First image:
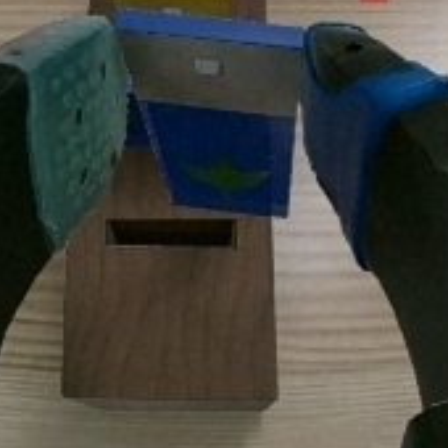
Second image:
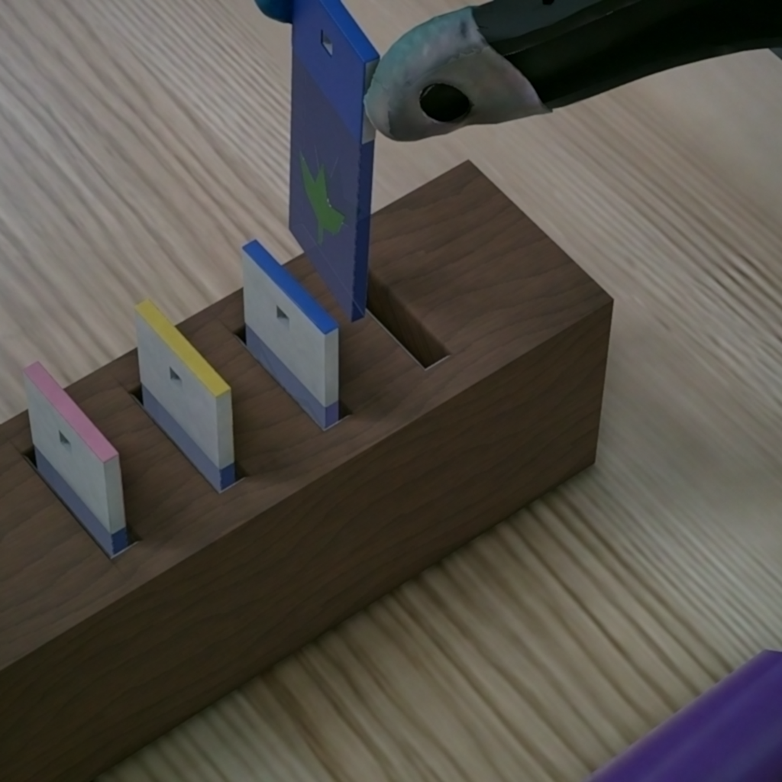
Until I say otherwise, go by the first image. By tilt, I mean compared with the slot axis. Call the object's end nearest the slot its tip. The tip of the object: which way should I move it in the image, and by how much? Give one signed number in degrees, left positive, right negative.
3°
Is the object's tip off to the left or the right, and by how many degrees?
The right, 3°
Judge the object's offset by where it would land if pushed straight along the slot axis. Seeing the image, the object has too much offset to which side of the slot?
The right
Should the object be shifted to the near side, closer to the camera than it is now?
Yes
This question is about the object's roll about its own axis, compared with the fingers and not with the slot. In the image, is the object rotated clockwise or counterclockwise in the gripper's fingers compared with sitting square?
clockwise
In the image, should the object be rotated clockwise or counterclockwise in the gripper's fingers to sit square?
counterclockwise
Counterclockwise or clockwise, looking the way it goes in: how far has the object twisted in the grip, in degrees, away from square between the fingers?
clockwise, 7 degrees
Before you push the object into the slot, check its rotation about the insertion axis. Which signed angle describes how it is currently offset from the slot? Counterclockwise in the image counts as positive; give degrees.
-8°
